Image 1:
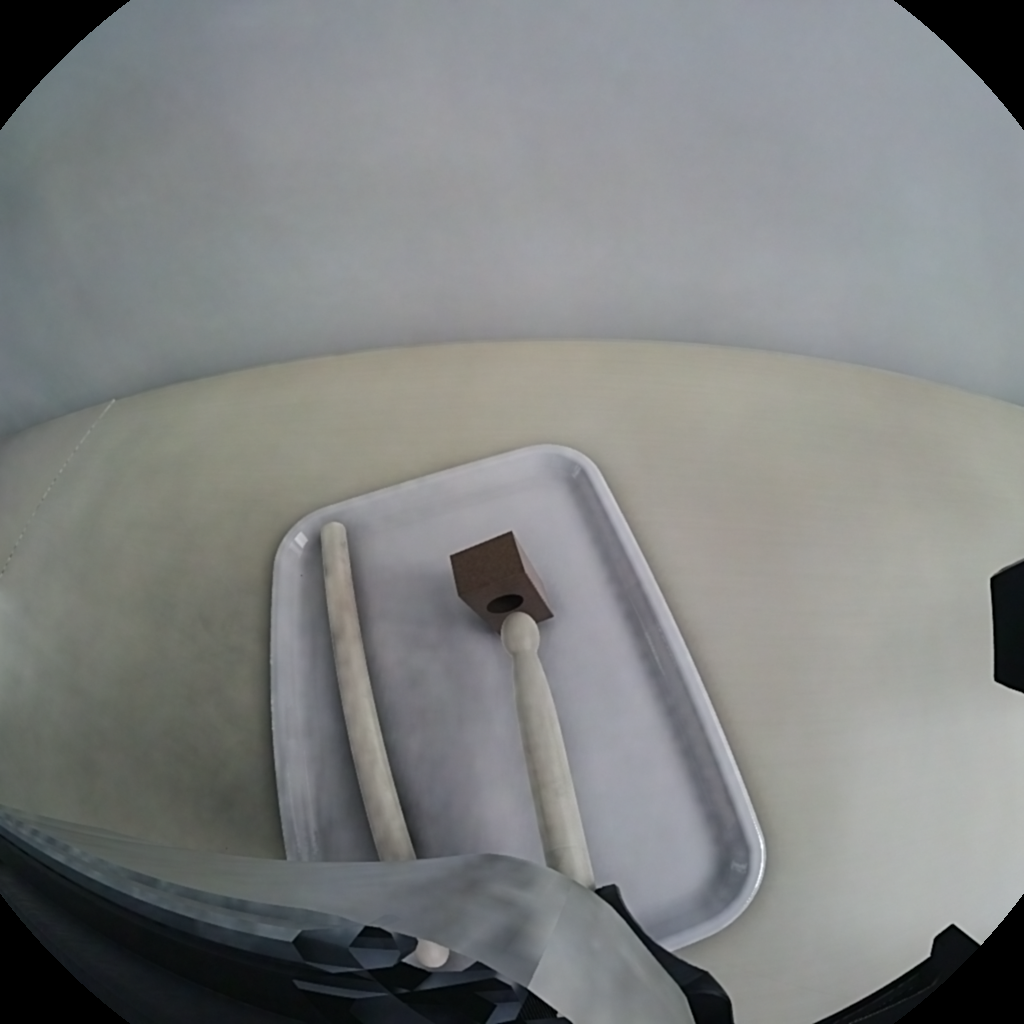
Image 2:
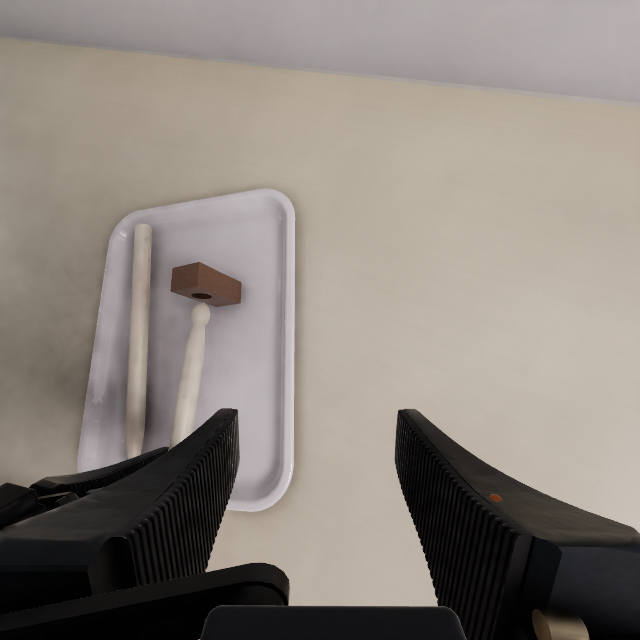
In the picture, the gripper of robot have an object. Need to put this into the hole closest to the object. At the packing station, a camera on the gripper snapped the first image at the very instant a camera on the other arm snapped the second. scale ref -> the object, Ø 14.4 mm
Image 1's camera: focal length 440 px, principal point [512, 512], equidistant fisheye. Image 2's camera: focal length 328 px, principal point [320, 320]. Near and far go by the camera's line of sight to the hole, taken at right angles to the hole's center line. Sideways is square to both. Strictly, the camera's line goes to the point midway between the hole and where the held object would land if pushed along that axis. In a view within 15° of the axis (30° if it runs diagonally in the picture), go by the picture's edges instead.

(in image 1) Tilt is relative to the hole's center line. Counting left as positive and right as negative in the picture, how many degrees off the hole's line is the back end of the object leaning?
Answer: 4.5°
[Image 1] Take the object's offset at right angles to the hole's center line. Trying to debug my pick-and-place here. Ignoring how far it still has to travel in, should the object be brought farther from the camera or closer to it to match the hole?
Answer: Farther
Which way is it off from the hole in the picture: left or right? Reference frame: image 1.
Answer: Right
